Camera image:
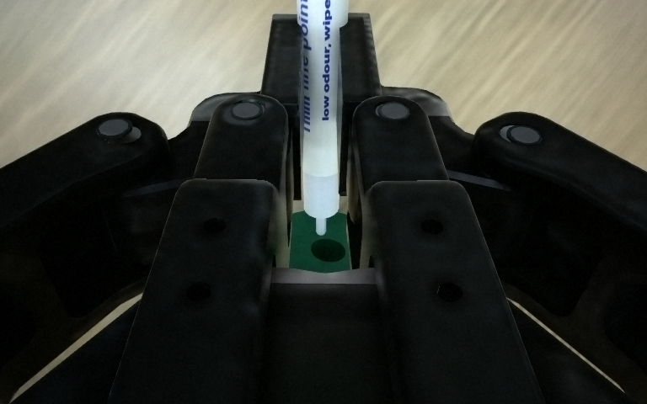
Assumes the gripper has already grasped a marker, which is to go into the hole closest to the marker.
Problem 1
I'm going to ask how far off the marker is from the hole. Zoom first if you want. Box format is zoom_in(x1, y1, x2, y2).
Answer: zoom_in(210, 110, 390, 290)
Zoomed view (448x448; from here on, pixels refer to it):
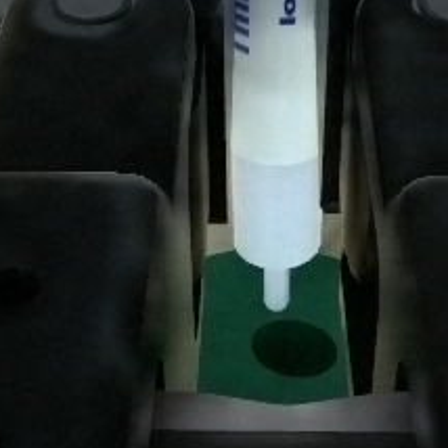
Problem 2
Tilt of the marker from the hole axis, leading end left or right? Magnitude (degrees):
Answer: right, 7°
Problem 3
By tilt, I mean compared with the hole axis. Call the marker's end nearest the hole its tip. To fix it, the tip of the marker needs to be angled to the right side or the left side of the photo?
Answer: It needs to be angled to the left side.
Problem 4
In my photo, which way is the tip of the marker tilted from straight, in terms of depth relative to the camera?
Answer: Away from the camera
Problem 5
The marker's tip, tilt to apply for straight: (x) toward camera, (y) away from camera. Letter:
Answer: x
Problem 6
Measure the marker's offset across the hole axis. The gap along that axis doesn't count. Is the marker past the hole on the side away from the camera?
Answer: Yes
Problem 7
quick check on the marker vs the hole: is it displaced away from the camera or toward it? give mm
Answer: away from the camera, 1.3 mm
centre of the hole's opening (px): [294, 347]
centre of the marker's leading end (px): [276, 308]
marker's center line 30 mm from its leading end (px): [278, 94]
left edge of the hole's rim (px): [250, 340]
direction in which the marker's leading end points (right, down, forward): [-0.01, 0.76, 0.65]
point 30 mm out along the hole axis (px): [334, 130]
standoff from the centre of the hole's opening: 4.3 mm
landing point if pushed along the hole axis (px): [271, 336]
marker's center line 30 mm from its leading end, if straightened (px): [315, 83]
